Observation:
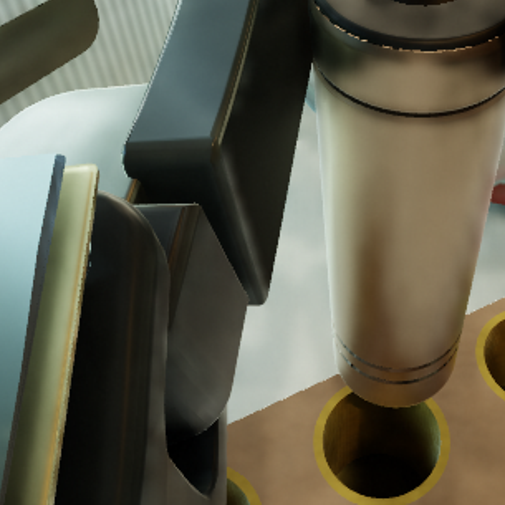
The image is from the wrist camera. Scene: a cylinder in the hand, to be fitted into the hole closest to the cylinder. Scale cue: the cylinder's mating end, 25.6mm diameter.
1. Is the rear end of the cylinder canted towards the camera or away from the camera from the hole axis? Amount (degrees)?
Towards, 6°
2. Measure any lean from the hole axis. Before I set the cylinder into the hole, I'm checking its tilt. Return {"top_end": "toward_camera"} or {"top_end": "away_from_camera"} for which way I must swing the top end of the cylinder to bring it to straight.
{"top_end": "away_from_camera"}
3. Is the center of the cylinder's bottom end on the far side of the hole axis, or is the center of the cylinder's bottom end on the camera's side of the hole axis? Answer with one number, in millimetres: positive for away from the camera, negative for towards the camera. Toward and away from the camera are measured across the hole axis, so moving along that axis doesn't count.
8.4
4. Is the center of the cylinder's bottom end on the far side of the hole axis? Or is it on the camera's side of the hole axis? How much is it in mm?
Far side, 8.4 mm
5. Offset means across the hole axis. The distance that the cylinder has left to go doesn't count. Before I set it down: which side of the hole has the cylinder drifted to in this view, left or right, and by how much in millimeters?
Right, 1.6 millimeters
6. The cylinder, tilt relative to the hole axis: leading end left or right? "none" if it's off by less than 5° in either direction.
none
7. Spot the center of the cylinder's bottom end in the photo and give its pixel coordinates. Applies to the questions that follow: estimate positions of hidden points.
[394, 350]
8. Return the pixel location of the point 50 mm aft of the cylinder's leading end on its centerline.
[405, 196]
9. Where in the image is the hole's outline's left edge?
[323, 433]
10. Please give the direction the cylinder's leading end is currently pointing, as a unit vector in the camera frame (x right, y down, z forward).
[-0.03, 0.67, 0.74]
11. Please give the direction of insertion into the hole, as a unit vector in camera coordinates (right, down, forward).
[-0.03, 0.75, 0.66]
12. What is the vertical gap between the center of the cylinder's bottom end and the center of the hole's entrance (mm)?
21.7 mm
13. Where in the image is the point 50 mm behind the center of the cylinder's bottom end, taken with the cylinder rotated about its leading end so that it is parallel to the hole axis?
[407, 172]
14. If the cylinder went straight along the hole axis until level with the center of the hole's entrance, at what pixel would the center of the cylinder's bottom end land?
[391, 403]
